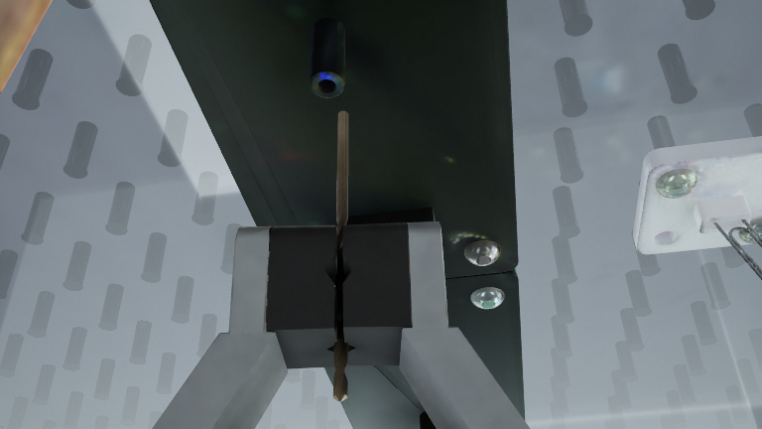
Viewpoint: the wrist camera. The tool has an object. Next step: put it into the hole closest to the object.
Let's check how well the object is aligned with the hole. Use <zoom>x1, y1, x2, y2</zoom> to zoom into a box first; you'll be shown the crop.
<zoom>250, 60, 460, 270</zoom>
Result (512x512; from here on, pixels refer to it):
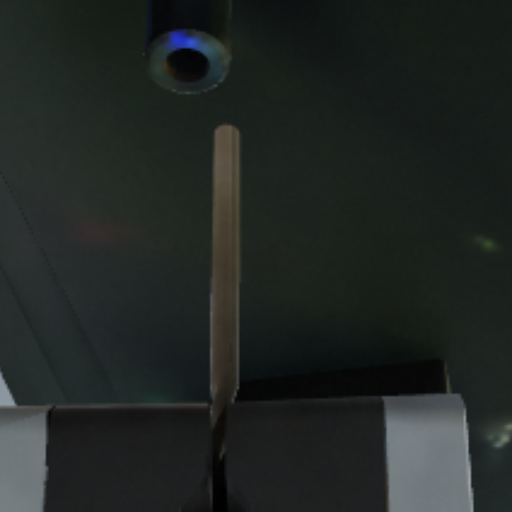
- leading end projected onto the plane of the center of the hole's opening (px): [227, 68]
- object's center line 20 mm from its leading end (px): [225, 312]
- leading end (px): [226, 132]
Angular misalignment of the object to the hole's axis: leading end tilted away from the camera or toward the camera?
away
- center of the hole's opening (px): [187, 65]
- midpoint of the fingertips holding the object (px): [221, 422]
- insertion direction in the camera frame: [-0.02, -0.79, 0.61]
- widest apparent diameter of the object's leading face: 26 px
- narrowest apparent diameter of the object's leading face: 20 px
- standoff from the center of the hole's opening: 7.2 mm
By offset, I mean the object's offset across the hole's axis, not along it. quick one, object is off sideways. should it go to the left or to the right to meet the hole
to the left
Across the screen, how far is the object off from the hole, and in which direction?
3.2 mm to the right
